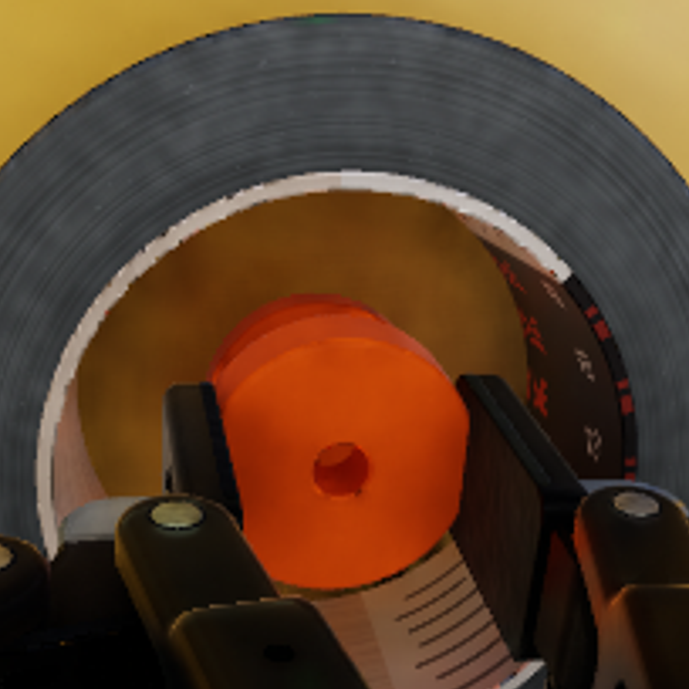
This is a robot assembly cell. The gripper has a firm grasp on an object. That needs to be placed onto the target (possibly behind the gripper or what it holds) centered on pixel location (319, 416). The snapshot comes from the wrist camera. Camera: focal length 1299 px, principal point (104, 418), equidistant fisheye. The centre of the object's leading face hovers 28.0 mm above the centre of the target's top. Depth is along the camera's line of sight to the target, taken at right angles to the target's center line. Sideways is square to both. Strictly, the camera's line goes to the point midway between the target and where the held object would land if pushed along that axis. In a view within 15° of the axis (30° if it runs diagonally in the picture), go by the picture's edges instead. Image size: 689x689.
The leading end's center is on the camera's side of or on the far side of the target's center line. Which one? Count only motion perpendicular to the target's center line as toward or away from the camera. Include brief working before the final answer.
Leading end at (328, 439), target at (319, 416)
Gap along the axis ≈ 28.0 mm
Pushed straight on, it lands at (306, 387)
Its miss has a component of 31.8 px towards the camera
Scale that way ≈ 6.16 px/mm
Offset = 31.8 / 6.16 = 5.2 mm
Final answer: Camera's side
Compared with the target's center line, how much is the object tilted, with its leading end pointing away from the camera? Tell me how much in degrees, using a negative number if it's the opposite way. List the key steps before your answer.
Leading end at (328, 439)
10 mm back along its center line: (341, 472)
If it were straight, that would be at (338, 461)
The difference has a component of 11.6 px away from the camera
At about 7.39 px/mm, that's 11.6 / 7.39 = 1.6 mm
Its rear end leans asin(1.6 / 10) = 9° that way, so its leading end points towards the camera
Final answer: -9
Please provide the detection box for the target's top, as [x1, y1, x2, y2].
[204, 303, 431, 525]
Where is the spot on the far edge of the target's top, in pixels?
(362, 515)
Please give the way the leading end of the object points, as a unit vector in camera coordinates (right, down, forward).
[-0.01, -0.41, 0.91]
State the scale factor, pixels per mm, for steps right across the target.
6.4
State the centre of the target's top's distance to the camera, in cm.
20.4 cm
